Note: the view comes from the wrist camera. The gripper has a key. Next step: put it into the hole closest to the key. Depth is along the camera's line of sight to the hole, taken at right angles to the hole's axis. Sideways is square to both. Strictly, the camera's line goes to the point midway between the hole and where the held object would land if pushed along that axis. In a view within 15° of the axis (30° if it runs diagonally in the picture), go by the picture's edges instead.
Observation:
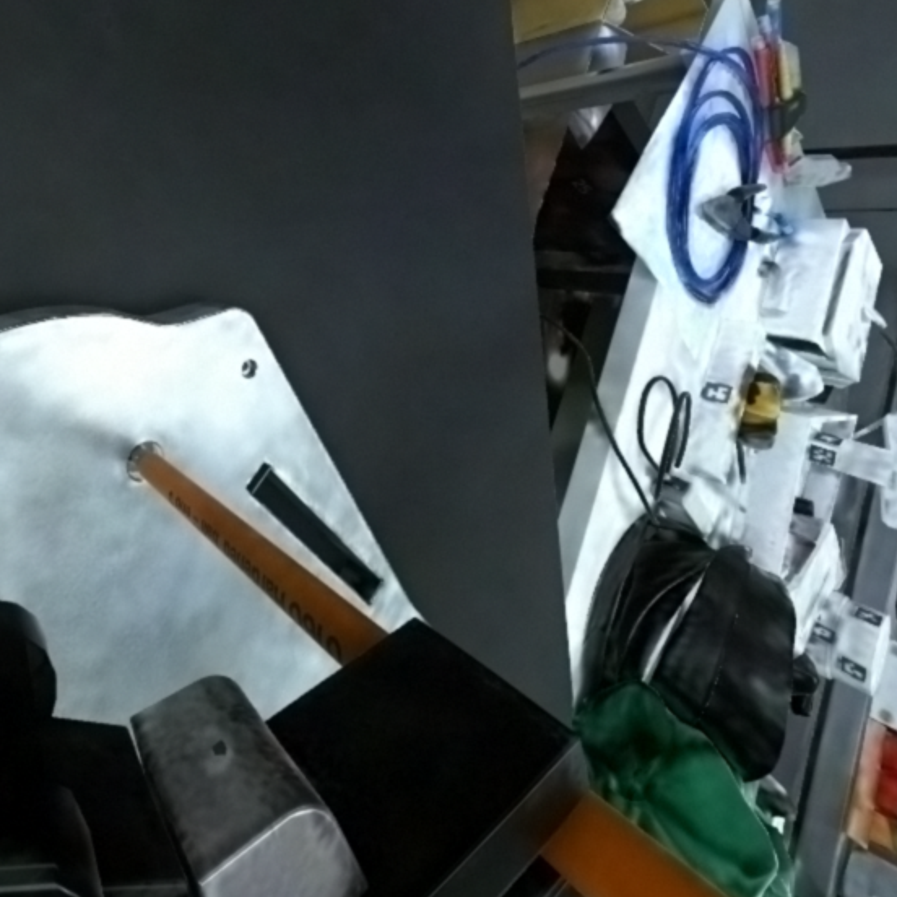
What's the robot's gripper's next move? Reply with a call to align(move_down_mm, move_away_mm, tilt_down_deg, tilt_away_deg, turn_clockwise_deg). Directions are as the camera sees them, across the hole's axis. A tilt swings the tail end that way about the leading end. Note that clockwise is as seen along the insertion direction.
align(0.0, 4.3, 0, 7, 0)
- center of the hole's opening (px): (145, 461)
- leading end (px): (137, 454)
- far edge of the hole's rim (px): (157, 471)
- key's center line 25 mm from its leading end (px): (168, 480)
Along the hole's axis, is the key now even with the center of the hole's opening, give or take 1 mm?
yes
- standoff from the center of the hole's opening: 0.6 mm
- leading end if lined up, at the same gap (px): (146, 462)
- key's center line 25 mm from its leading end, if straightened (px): (175, 487)
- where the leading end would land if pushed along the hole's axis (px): (136, 454)
